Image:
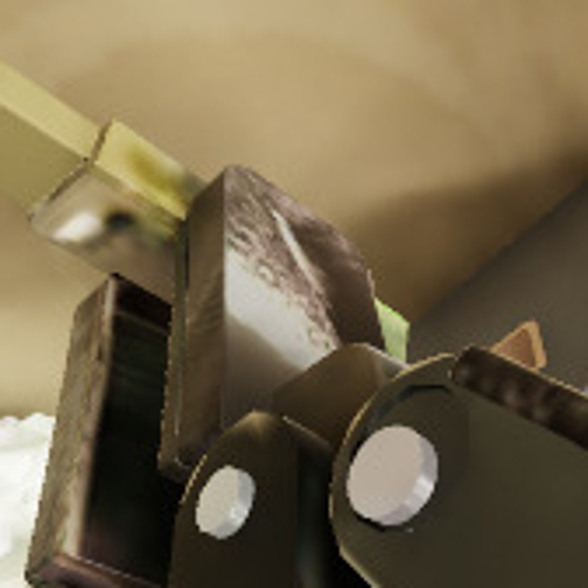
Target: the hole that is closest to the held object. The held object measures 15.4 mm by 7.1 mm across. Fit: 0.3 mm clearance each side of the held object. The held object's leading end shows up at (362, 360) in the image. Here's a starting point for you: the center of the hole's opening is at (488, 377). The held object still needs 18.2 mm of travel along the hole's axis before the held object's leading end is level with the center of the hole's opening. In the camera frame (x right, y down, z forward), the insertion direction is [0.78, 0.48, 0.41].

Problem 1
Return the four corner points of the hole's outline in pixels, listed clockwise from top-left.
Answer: (445, 387), (527, 325), (537, 365), (450, 427)

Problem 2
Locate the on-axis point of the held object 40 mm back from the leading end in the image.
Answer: (97, 193)

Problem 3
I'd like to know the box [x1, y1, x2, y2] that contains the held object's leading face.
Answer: [318, 317, 409, 401]

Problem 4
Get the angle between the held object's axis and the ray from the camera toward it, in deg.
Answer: 55°

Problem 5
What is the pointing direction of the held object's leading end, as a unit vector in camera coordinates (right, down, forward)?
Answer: [0.71, 0.47, 0.52]

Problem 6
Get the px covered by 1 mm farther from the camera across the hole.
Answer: 4.3

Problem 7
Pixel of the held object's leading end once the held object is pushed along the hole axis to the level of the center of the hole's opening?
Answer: (463, 420)

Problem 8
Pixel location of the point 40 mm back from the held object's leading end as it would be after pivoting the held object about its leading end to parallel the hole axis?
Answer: (85, 196)

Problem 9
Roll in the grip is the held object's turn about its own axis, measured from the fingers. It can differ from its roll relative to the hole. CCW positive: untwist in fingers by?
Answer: +15°

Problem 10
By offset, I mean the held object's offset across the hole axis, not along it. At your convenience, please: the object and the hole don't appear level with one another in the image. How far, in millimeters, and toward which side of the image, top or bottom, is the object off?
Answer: Toward the bottom, 7 mm

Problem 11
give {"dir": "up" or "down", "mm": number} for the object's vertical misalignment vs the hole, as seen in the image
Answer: {"dir": "down", "mm": 7}

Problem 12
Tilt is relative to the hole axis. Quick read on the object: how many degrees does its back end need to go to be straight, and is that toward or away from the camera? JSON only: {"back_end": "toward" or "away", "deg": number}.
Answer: {"back_end": "away", "deg": 7}

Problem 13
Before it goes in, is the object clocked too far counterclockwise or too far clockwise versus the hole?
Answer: clockwise

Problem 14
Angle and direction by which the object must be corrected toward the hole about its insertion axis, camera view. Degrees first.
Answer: 13° counterclockwise
